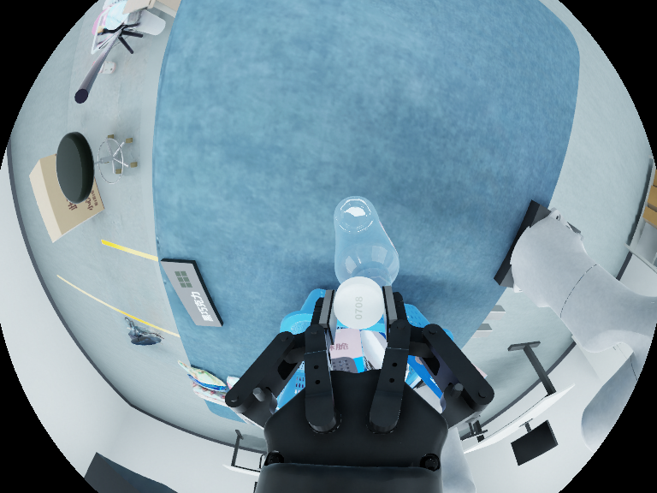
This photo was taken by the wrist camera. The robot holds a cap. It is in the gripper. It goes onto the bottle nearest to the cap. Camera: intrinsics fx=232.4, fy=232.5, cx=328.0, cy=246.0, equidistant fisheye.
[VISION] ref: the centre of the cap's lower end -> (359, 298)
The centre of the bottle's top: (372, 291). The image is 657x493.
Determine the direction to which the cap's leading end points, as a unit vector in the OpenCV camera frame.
[0.14, -0.21, 0.97]
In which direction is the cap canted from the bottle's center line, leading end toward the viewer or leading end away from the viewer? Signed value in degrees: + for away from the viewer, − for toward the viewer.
17
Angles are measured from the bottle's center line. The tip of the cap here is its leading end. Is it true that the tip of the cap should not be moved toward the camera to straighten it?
No
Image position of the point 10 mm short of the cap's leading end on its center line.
(359, 304)
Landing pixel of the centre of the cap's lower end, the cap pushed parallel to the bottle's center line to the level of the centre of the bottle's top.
(358, 292)
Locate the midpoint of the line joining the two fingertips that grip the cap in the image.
(359, 302)
